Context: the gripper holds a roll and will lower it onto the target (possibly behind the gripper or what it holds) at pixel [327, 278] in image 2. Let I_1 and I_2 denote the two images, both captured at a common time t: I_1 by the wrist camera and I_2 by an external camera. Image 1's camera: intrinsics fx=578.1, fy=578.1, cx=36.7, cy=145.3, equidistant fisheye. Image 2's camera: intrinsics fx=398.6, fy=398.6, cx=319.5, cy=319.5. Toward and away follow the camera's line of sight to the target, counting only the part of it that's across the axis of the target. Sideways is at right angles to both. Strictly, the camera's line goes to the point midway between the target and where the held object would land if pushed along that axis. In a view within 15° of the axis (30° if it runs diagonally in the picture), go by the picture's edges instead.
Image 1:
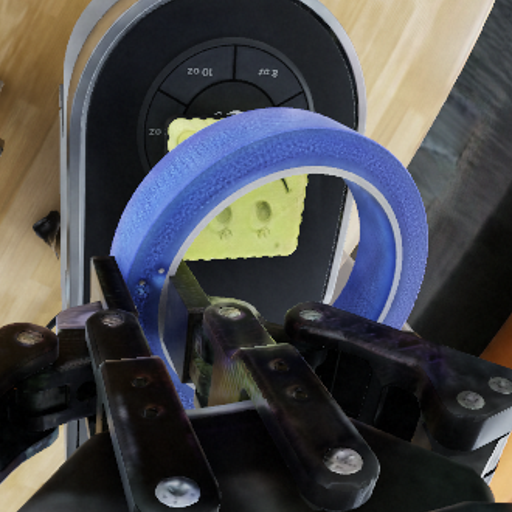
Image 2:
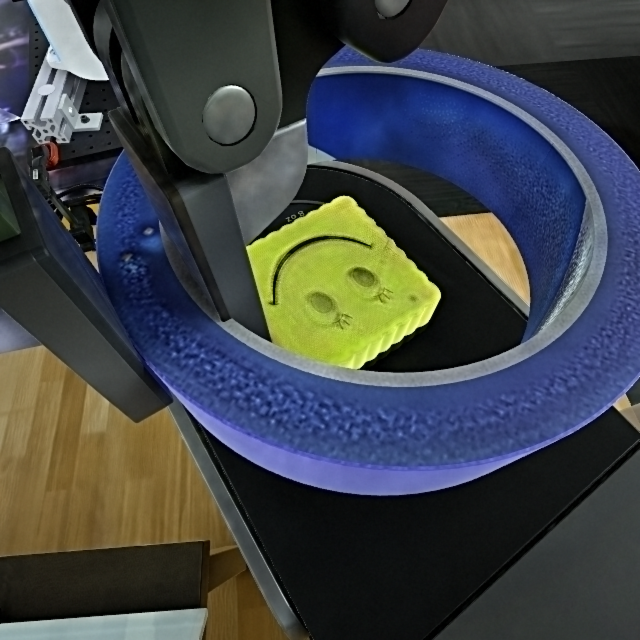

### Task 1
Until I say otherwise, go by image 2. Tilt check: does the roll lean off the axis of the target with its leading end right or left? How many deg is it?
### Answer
0.5 deg left
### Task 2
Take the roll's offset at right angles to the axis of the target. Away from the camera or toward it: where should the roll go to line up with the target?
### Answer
Away from it
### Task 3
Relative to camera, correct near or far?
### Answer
Far
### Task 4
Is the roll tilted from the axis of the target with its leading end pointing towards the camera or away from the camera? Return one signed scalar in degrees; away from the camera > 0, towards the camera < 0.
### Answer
-3.8
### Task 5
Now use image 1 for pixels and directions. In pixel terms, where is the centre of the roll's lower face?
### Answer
(260, 261)
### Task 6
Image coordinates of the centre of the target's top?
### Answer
(241, 197)
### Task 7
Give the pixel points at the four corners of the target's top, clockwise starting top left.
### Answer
(176, 129), (315, 128), (296, 256), (166, 263)
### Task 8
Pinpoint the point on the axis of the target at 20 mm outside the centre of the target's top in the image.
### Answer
(259, 222)
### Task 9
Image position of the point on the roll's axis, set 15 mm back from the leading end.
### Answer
(278, 282)
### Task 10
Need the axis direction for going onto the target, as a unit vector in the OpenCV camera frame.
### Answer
[0.02, -0.32, 0.95]
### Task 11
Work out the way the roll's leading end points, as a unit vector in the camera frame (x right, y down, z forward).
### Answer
[-0.02, -0.27, 0.96]
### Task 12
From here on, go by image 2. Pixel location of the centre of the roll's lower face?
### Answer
(365, 263)
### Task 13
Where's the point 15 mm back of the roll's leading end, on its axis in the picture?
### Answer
(372, 218)
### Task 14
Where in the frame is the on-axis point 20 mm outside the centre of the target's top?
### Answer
(328, 236)
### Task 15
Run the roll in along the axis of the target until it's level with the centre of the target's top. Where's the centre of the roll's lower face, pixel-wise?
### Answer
(358, 307)
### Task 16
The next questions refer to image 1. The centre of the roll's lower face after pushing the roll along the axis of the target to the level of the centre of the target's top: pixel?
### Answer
(241, 231)
